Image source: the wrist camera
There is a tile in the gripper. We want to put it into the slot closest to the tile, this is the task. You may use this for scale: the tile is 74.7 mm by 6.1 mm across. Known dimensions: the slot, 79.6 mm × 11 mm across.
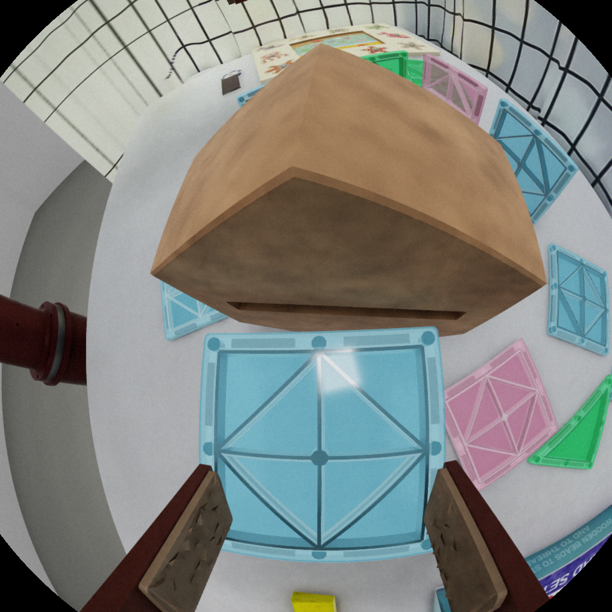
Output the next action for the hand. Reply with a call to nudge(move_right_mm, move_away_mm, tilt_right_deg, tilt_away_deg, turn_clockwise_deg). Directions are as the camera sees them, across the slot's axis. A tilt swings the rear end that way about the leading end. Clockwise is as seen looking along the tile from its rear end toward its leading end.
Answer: nudge(6.6, 2.1, -6, 5, -6)
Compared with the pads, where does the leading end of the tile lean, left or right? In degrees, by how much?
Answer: 0°
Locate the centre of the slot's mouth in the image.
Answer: (342, 311)
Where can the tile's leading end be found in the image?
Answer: (319, 333)
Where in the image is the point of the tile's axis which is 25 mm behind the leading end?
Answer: (320, 415)
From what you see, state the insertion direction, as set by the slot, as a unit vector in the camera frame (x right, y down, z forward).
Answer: [0.11, -0.96, 0.26]
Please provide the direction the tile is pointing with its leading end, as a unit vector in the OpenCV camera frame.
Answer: [0.00, -0.94, 0.35]
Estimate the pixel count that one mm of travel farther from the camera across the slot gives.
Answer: 0.8
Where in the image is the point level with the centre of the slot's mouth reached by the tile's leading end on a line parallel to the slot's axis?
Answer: (321, 307)
